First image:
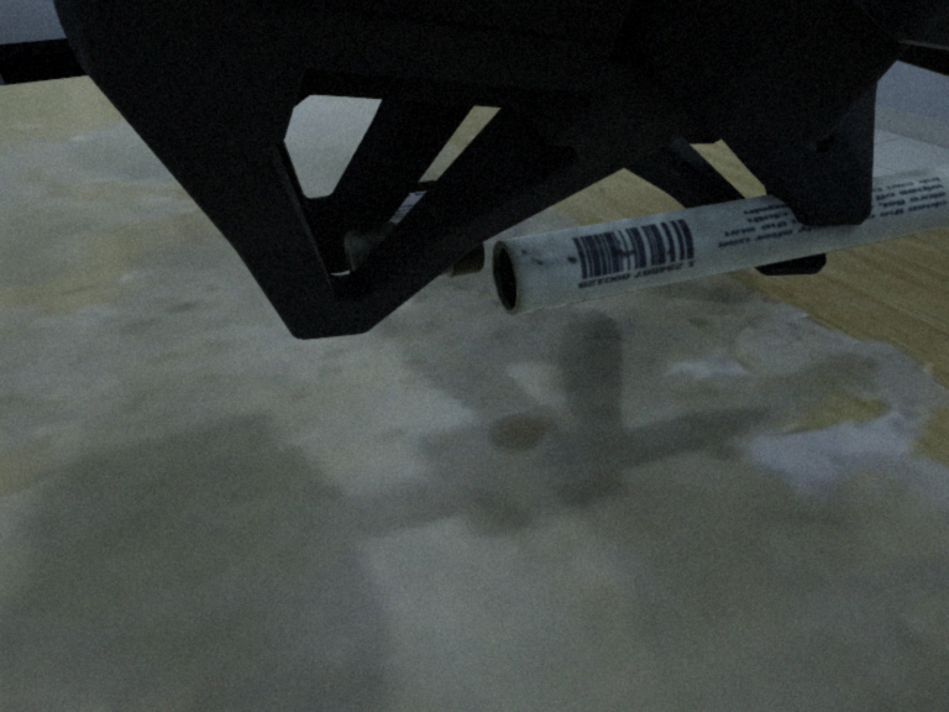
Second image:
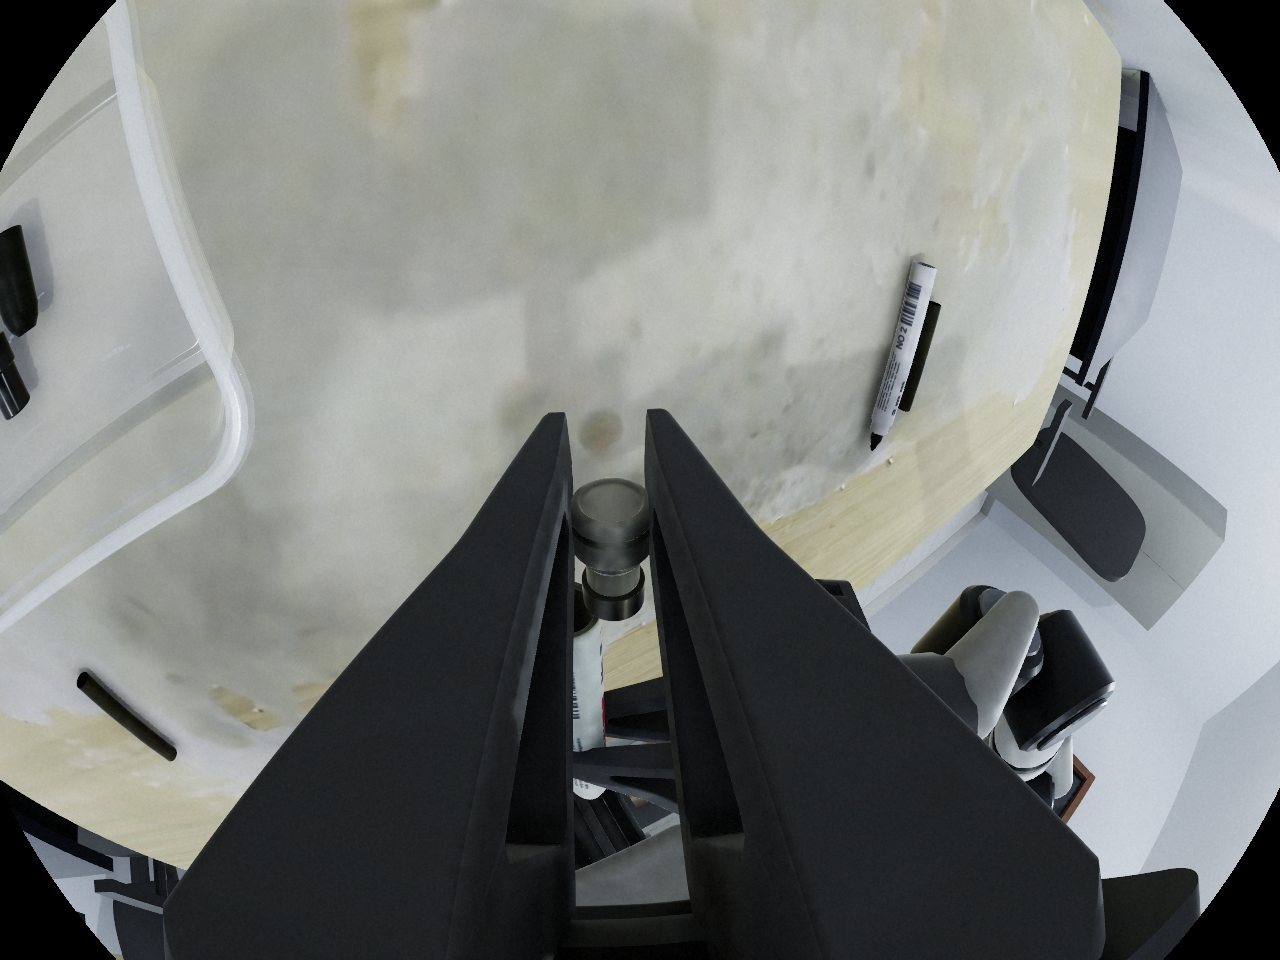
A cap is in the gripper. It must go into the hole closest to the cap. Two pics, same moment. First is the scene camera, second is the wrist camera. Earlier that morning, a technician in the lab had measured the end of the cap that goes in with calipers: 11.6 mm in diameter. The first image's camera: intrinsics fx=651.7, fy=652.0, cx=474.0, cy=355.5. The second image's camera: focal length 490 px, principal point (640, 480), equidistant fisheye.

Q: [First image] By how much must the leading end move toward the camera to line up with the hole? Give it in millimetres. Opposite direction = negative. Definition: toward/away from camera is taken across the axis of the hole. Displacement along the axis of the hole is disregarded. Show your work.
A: The first image: leading end at (475, 243), hole at (504, 278)
The second image: leading end at (613, 598), hole at (564, 608)
Let g be the gap along the axis, d the offset away from the first image's camera, and s the offset downward in the first image
s ≈ -7.7 mm
In the first image it looks 4.4 mm out along the axis: 0.95 g + 0.31 d + 0.01 s = 4.4
In the second image it looks 9.7 mm across the axis (right is positive): 0.7 d - 0.72 s = 9.7
Solving: g = 2.8 mm, d = 5.9 mm
Final answer: 5.9
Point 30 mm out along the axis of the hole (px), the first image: (347, 307)
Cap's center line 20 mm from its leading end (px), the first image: (375, 262)
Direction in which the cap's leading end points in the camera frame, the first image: [0.94, -0.23, 0.25]
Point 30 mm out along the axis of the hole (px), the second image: (551, 488)
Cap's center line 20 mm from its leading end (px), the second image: (611, 521)
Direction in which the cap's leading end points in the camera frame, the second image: [-0.02, 0.79, 0.61]
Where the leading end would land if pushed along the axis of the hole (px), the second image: (613, 607)
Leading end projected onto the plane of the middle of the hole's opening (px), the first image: (488, 240)
